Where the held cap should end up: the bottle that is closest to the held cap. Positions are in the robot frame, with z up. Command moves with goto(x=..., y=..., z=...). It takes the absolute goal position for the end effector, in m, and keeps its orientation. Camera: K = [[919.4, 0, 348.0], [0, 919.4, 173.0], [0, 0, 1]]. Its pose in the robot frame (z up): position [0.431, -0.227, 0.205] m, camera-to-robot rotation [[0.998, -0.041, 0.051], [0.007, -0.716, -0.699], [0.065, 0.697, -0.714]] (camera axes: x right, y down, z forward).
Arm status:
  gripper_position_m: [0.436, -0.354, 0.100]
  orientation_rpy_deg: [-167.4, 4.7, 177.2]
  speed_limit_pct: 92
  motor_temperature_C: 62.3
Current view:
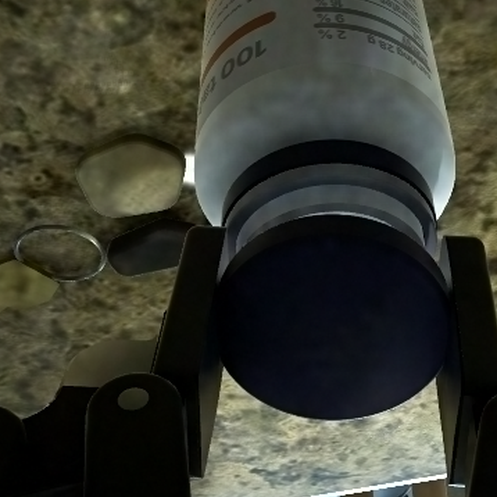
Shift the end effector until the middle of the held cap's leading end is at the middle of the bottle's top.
goto(x=0.436, y=-0.355, z=0.091)
